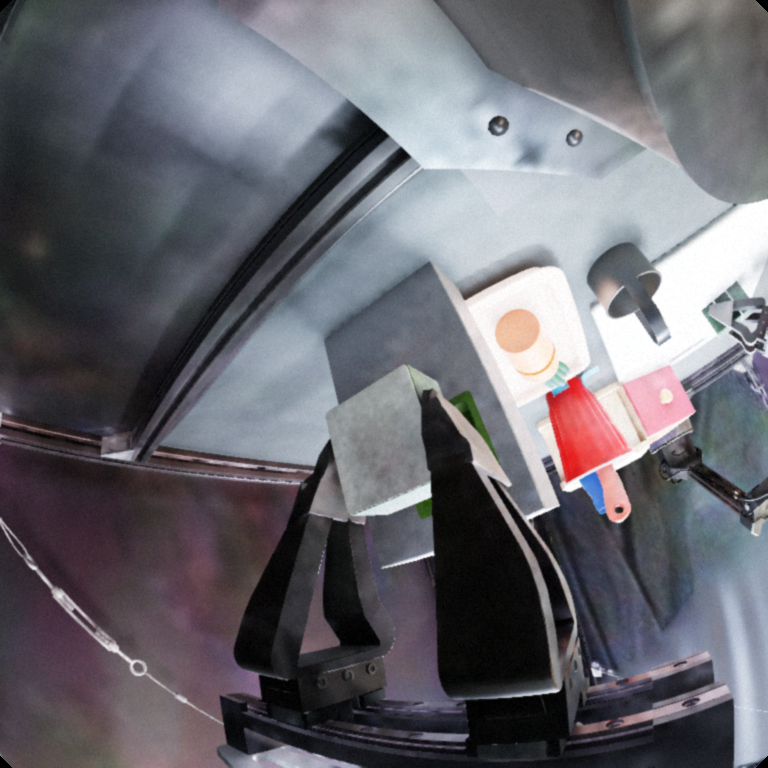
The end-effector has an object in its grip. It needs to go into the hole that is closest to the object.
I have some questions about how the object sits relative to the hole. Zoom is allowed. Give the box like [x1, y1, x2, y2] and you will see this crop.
[330, 300, 570, 540]
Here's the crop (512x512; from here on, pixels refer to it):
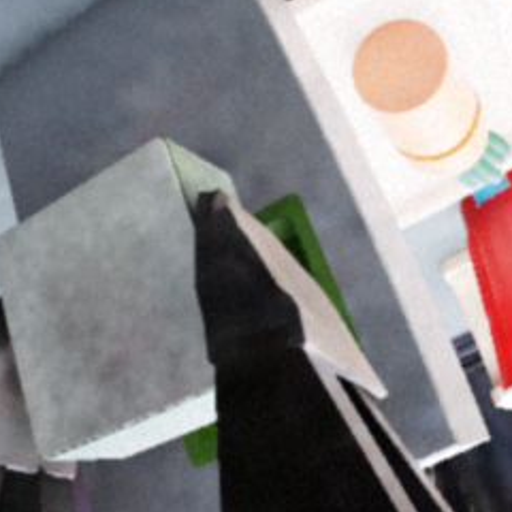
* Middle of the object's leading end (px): (175, 318)
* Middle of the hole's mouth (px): (245, 331)
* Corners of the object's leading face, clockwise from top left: (67, 264), (229, 170), (308, 382), (120, 460)
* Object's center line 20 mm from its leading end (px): (102, 302)
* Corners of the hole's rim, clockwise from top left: (151, 288), (288, 212), (355, 380), (201, 447)
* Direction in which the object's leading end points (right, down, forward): [0.59, 0.26, 0.77]
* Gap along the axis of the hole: 39.2 mm
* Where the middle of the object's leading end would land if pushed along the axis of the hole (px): (274, 339)
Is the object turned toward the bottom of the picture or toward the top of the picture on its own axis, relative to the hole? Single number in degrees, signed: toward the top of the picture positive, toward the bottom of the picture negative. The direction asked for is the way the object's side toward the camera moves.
-0.5
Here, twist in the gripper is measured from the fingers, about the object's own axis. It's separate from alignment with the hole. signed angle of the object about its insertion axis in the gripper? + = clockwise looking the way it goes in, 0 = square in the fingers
-3.9°
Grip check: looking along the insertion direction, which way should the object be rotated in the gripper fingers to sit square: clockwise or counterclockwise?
Clockwise
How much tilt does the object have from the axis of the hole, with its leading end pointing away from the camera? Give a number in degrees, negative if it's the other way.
0.1
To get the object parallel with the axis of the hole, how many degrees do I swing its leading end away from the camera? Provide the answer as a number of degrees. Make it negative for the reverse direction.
-0.1
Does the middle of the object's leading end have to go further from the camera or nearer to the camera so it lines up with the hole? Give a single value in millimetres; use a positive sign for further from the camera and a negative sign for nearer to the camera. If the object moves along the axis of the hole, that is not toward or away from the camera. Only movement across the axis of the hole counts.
6.9
